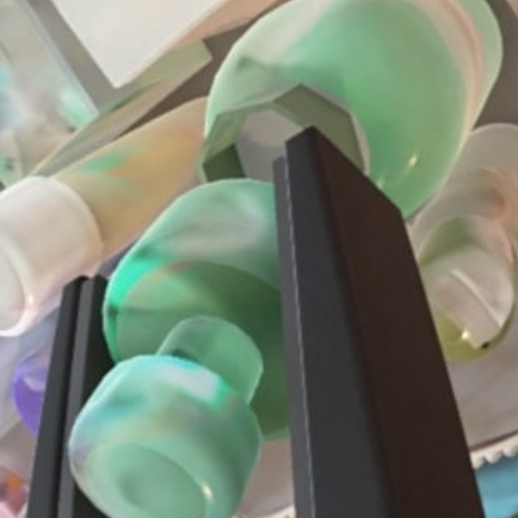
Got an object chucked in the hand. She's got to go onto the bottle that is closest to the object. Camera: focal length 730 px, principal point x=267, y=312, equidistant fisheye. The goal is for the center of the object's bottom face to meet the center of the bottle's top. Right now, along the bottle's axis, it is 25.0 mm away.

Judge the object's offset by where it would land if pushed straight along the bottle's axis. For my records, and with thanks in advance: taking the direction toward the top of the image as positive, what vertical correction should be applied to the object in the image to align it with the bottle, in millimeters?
+6.8 mm
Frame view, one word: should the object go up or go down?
up
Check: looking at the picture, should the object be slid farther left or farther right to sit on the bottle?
Farther left
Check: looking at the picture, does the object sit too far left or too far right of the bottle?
Too far right
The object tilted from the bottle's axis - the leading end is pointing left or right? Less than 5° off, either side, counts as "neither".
left
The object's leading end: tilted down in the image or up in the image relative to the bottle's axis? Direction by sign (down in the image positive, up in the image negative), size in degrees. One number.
-3
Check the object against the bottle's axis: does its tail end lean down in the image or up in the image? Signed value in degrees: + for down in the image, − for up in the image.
3
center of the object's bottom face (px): x=253, y=283
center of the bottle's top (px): x=266, y=177
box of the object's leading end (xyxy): [148, 178, 366, 375]
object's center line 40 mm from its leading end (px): x=150, y=477
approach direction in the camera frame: [0.38, -0.48, 0.79]
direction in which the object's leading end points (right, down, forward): [0.26, -0.54, 0.80]
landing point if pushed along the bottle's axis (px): x=309, y=219
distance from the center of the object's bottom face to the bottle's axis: 0.0105 m
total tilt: 8°
